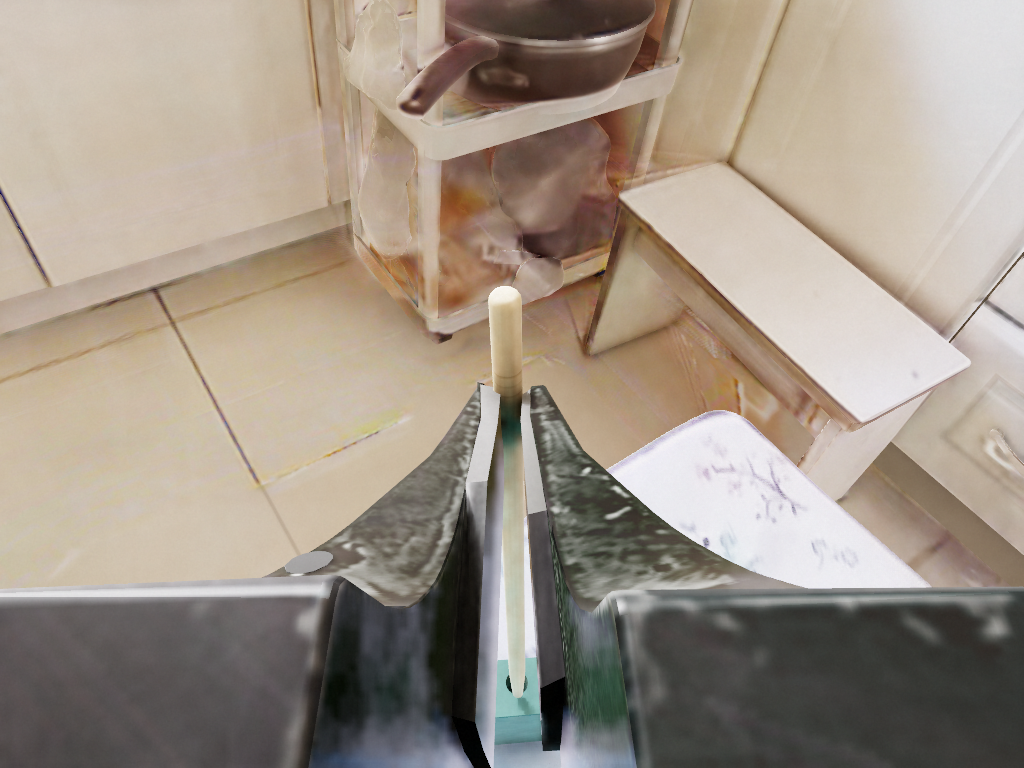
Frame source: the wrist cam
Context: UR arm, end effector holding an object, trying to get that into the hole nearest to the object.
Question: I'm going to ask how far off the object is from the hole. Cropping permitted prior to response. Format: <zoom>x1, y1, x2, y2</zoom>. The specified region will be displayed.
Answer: <zoom>460, 640, 560, 740</zoom>
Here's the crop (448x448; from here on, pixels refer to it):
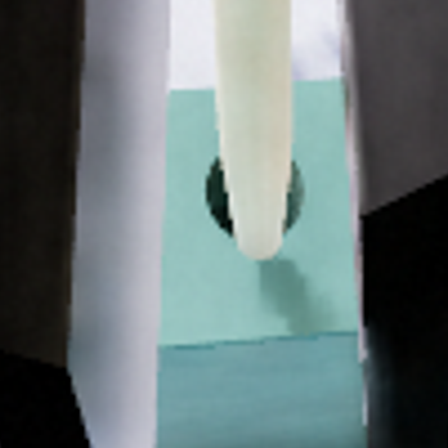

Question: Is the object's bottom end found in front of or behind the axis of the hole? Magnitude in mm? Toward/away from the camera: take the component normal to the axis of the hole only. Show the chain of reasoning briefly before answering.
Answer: Bottom at (259, 240), hole at (254, 191)
Gap along the axis ≈ 2.1 mm
Pushed straight in, it lands at (256, 248)
Its miss has a component of 53.3 px toward the viewer
Scale that way ≈ 12.43 px/mm
Offset = 53.3 / 12.43 = 4.3 mm
So: 4.3 mm in front

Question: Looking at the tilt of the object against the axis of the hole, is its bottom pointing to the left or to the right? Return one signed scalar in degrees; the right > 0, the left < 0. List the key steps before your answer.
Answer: Bottom at (259, 240)
30 mm back along its center line: (254, 99)
If it were straight, that would be at (298, 116)
The difference has a component of 46.8 px to the left
At about 13.53 px/mm, that's 46.8 / 13.53 = 3.5 mm
Its top leans asin(3.5 / 30) = 7° that way, so its bottom points to the right
So: 7

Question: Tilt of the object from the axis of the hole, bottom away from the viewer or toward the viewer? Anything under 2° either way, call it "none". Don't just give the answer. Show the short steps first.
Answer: Bottom at (259, 240)
30 mm back along its center line: (254, 99)
If it were straight, that would be at (298, 116)
The difference has a component of 2.2 px away from the viewer
At about 13.46 px/mm, that's 2.2 / 13.46 = 0.2 mm
Its top leans asin(0.2 / 30) = 0° that way
So: none

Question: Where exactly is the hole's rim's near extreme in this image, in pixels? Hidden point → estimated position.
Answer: (239, 240)

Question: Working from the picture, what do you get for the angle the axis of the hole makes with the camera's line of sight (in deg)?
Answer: 18

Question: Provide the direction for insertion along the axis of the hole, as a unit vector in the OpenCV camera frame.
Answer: [-0.09, 0.64, 0.76]

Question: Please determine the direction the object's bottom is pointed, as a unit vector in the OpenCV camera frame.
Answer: [0.02, 0.67, 0.74]

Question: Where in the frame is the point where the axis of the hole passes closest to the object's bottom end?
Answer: (257, 183)

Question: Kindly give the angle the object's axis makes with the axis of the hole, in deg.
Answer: 7
